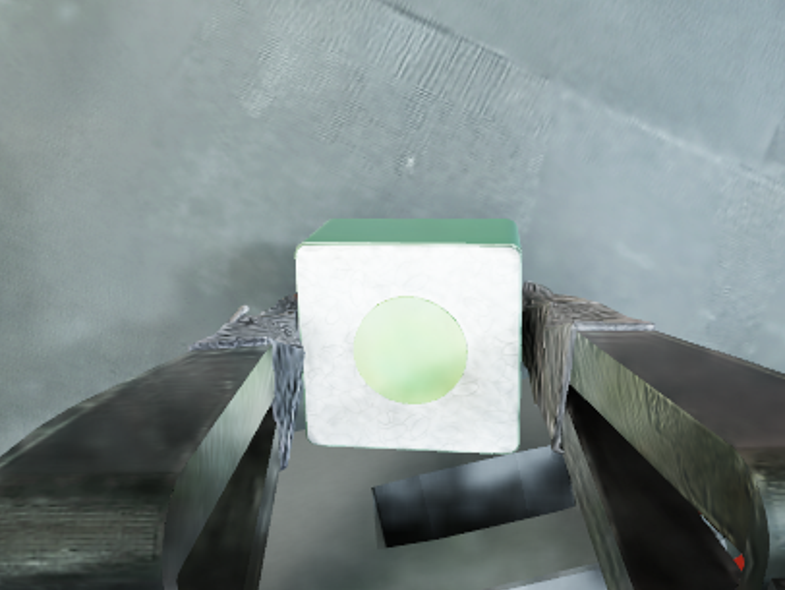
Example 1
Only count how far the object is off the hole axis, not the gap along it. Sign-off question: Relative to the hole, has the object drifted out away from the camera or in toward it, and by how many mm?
Out away from the camera, 3.0 mm
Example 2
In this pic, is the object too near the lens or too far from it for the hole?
Too far
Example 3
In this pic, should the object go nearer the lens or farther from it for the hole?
Nearer
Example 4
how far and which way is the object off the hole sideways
8.7 mm left
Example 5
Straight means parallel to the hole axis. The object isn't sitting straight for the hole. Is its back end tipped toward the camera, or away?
Toward
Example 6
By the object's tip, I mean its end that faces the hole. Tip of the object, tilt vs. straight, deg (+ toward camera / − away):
-4°
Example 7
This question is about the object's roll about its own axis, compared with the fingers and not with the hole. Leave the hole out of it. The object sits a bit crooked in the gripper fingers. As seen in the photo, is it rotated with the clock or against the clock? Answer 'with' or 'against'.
with
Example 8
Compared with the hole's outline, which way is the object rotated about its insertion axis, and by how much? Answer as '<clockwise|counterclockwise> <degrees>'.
clockwise 13
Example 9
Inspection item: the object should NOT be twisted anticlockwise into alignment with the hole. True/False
False
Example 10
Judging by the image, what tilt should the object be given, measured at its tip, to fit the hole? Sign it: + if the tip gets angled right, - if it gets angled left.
11°
